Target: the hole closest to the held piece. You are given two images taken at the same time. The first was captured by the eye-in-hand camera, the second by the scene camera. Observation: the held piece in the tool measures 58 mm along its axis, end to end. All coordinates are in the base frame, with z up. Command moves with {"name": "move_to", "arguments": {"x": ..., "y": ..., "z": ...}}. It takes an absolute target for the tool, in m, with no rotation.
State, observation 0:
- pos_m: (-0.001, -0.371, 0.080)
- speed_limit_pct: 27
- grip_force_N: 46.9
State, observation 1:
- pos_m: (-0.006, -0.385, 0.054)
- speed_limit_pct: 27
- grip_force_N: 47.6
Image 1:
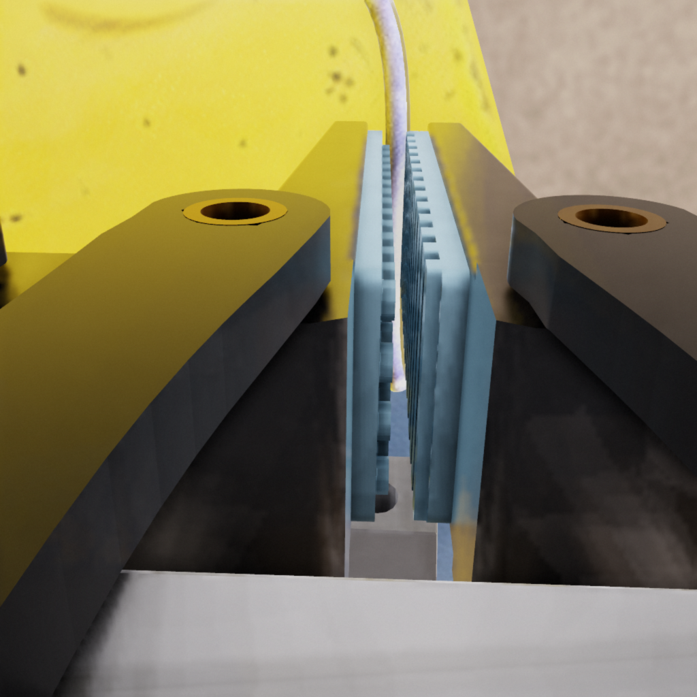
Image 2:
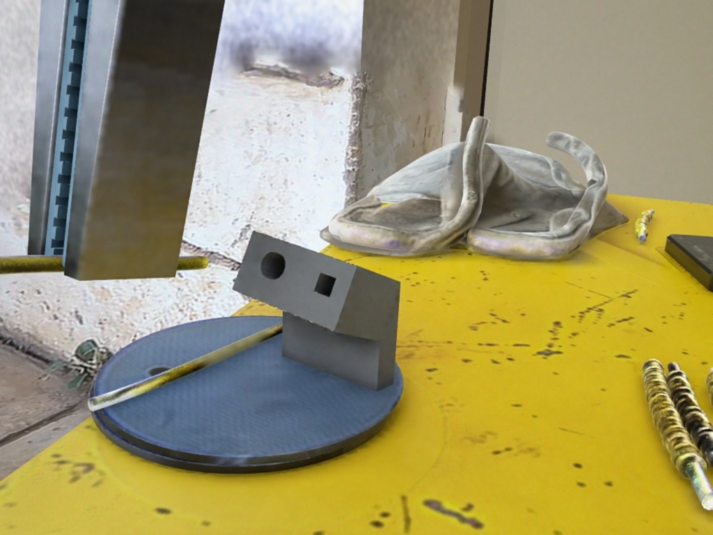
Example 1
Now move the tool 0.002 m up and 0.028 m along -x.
{"name": "move_to", "arguments": {"x": -0.034, "y": -0.385, "z": 0.056}}
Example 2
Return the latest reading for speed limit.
27%
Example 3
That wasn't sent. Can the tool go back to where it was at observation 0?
{"name": "move_to", "arguments": {"x": -0.001, "y": -0.371, "z": 0.080}}
